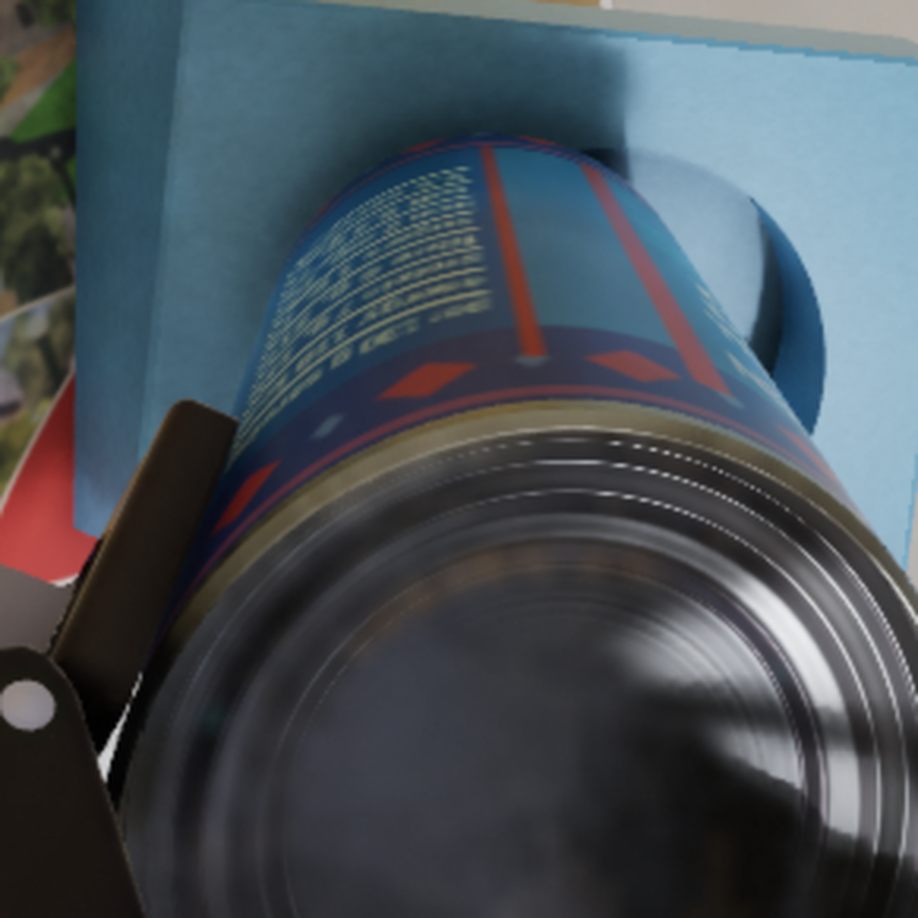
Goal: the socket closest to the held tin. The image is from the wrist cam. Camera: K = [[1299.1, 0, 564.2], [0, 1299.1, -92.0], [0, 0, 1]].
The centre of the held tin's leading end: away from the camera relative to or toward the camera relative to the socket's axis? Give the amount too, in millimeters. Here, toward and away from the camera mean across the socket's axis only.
Toward, 11 mm
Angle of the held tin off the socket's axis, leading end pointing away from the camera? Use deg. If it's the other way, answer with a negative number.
+1
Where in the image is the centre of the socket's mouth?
(606, 372)
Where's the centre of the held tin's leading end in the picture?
(485, 347)
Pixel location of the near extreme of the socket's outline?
(548, 157)
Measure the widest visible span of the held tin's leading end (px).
440 px
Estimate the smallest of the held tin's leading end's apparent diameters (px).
419 px
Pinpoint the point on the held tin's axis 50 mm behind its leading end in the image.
(504, 489)
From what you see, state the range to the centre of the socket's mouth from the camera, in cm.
23.7 cm
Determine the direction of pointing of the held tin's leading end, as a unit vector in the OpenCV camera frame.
[-0.11, -0.04, 0.99]
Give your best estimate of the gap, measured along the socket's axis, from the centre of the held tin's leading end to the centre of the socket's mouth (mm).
1 mm
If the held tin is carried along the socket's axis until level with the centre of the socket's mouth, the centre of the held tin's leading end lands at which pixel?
(484, 345)
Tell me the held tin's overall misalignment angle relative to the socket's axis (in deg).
1°
